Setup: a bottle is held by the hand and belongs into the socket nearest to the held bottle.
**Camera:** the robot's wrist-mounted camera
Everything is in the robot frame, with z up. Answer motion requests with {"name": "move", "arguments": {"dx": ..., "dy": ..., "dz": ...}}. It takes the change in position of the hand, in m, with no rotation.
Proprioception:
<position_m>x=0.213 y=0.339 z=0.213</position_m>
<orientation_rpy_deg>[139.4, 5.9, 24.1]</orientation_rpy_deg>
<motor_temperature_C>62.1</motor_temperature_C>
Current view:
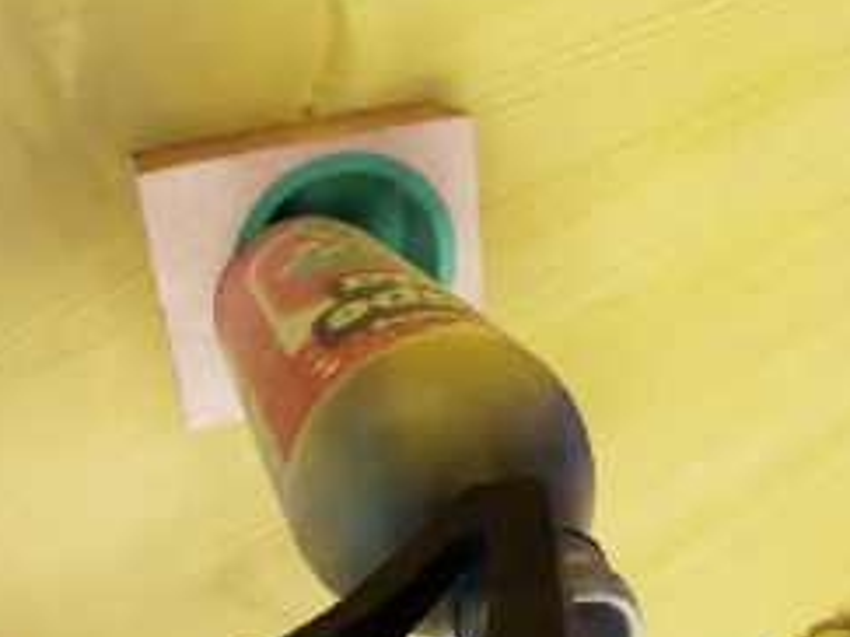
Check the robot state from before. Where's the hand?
x=0.213 y=0.339 z=0.213
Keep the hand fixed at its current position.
{"name": "move", "arguments": {"dx": 0.000, "dy": 0.000, "dz": 0.000}}
